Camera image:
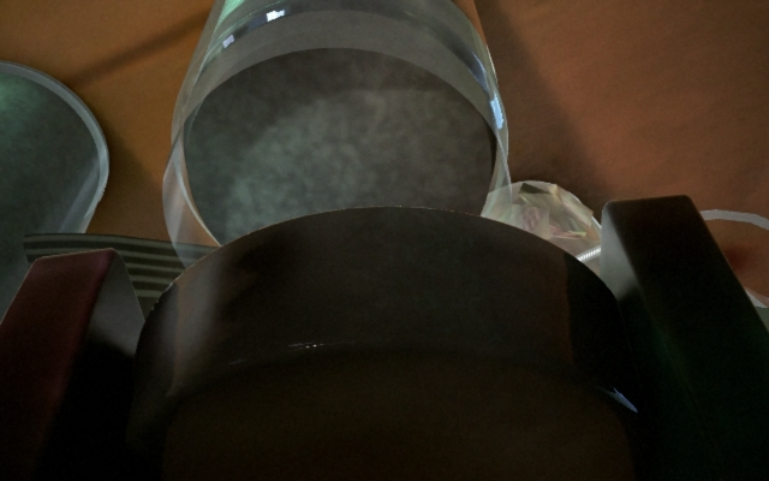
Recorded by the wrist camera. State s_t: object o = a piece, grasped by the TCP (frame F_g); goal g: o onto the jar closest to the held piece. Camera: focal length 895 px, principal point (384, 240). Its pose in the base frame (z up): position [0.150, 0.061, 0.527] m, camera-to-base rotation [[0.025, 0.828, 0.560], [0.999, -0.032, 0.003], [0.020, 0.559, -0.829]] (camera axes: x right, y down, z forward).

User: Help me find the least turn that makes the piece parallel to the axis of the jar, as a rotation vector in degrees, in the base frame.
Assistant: [0, -11, 0]
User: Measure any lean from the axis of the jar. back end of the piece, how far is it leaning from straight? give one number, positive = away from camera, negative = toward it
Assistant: +10.8°
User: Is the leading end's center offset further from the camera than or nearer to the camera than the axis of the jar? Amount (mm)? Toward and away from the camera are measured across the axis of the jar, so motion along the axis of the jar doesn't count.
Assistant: 2.6 mm further
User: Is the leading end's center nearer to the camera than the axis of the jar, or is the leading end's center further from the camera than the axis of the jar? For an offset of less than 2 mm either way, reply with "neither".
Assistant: Further
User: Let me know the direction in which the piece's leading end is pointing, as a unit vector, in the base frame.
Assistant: [-0.19, 0.01, -0.98]
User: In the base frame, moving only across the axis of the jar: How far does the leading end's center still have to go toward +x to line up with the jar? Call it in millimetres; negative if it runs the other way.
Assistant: -2.9
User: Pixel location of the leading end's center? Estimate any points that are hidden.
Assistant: (385, 383)
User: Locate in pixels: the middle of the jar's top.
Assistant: (339, 175)
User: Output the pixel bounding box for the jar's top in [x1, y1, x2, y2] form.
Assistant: [185, 30, 492, 296]
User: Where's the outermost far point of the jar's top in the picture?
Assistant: (341, 297)
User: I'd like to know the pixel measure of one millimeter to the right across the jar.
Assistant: 8.3
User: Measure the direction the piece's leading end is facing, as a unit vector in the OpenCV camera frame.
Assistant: [-0.02, -0.70, 0.71]
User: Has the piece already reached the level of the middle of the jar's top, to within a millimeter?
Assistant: No
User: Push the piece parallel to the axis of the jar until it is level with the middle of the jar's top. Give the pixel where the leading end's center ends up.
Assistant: (379, 194)
